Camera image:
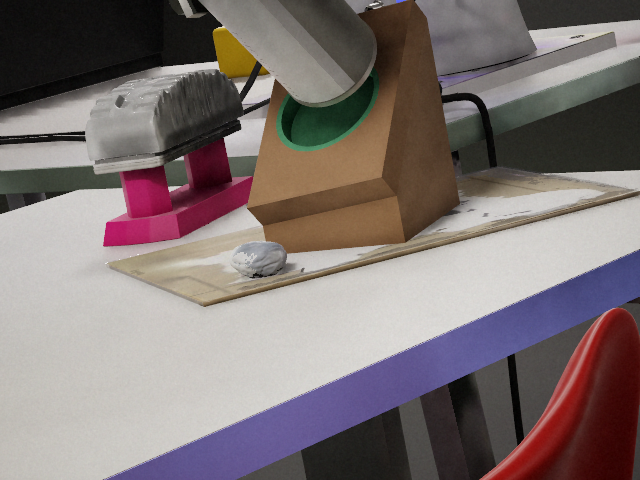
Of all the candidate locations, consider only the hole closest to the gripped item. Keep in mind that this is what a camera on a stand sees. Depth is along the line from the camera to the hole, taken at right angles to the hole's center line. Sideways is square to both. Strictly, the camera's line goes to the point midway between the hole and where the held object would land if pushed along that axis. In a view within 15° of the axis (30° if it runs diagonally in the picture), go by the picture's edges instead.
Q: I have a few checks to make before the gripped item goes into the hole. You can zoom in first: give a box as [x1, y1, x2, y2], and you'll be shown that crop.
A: [220, 0, 440, 220]
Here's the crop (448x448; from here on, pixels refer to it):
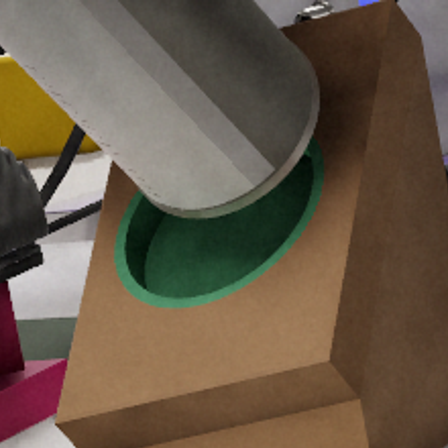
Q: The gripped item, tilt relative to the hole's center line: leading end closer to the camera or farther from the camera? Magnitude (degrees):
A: farther, 10°
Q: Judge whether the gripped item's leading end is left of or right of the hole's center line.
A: right
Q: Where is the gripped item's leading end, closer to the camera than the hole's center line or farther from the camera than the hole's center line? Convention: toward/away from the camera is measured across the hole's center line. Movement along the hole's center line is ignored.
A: farther
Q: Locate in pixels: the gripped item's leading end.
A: (224,124)
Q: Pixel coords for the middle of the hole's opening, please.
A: (218,211)
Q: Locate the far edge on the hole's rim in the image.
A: (176,159)
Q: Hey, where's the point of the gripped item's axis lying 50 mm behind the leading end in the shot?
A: (147,43)
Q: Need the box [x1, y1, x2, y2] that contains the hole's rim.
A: [125, 125, 312, 298]
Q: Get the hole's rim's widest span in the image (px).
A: 217 px
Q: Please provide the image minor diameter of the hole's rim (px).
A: 135 px
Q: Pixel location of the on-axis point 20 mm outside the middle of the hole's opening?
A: (186,171)
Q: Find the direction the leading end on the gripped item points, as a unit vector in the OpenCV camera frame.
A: [0.47, 0.43, 0.77]
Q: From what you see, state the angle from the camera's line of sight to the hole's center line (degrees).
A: 51°
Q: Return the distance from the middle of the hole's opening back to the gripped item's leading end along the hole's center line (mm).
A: 16.7 mm
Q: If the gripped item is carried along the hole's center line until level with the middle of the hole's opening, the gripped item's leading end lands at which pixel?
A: (250,157)
